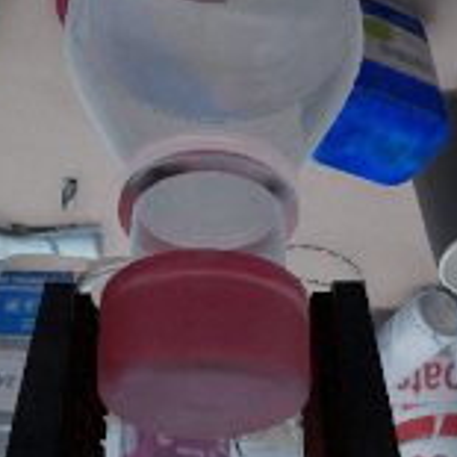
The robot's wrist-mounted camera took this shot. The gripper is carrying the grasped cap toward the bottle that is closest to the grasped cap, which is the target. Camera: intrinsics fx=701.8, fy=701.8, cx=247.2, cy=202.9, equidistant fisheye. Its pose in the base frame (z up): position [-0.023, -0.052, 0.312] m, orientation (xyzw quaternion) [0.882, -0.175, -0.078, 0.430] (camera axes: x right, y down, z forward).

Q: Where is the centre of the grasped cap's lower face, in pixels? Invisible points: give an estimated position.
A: (204, 304)
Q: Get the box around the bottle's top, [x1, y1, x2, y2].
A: [126, 246, 287, 329]
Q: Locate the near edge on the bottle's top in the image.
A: (207, 245)
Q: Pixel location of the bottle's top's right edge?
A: (287, 293)
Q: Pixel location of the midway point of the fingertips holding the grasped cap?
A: (204, 329)
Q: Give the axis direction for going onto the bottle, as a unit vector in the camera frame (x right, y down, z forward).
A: [-0.01, -0.79, 0.62]
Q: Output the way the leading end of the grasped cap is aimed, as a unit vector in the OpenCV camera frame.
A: [-0.02, -0.79, 0.62]
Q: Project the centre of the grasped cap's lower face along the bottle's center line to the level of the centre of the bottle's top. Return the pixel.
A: (205, 276)
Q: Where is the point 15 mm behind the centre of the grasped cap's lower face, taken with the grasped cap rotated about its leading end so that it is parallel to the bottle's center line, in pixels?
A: (202, 395)
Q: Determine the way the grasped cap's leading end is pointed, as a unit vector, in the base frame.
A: [-0.01, 0.01, -1.00]
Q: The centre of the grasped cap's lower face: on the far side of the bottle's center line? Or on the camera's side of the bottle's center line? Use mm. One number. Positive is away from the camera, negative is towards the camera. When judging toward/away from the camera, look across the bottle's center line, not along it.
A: -4.7
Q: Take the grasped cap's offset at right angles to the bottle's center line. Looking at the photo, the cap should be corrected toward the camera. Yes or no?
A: No
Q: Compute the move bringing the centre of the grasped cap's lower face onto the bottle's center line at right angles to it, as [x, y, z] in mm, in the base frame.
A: [-1.8, -4.3, 0.0]
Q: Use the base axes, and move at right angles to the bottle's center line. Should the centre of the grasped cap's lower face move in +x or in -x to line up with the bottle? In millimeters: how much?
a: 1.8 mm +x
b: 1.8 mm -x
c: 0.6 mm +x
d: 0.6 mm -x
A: b
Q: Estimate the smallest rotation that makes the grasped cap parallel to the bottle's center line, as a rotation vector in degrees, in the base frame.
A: [0, 0, 0]
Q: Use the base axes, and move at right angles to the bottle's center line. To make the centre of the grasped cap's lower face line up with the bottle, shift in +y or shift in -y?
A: -y
